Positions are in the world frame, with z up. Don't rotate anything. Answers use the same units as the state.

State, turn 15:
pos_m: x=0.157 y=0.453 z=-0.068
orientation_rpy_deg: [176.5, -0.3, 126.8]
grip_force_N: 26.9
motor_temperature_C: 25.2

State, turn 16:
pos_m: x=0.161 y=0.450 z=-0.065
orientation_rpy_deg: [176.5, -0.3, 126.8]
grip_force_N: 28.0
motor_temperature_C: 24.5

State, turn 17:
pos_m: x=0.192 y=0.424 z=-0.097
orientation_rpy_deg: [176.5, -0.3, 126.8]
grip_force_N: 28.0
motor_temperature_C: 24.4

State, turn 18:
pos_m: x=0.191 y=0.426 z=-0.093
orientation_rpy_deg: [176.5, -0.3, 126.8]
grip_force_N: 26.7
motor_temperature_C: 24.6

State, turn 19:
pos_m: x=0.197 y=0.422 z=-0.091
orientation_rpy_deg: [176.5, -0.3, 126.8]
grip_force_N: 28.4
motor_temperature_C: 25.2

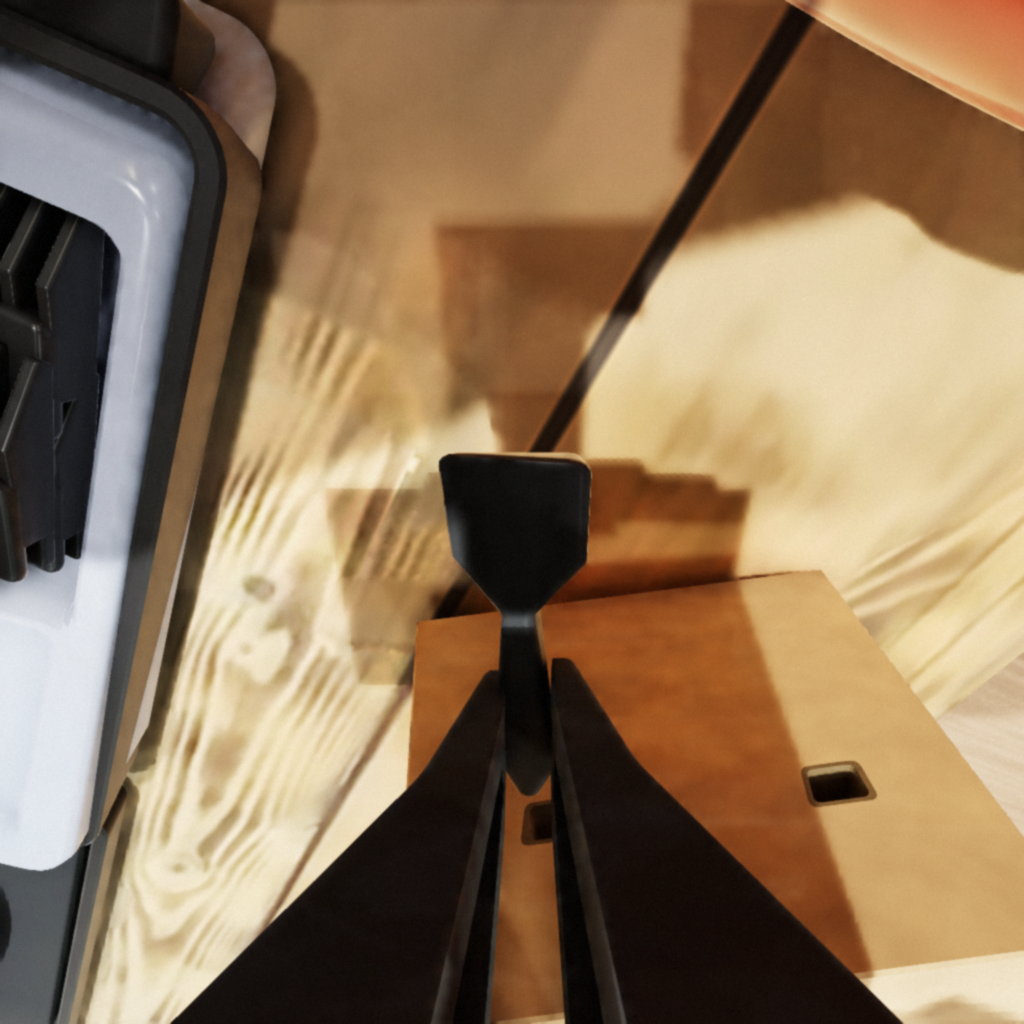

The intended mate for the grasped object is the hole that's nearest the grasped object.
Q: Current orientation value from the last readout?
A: [176.5, -0.3, 126.8]
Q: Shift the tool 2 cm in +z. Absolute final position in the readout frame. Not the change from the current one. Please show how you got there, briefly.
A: Now at x=0.197 y=0.422 z=-0.091
Move by x=0.000 y=0.000 z=0.020
x: 0.197 + 0.000 = 0.197
y: 0.422 + 0.000 = 0.422
z: -0.091 + 0.020 = -0.071
Final answer: x=0.197 y=0.422 z=-0.071
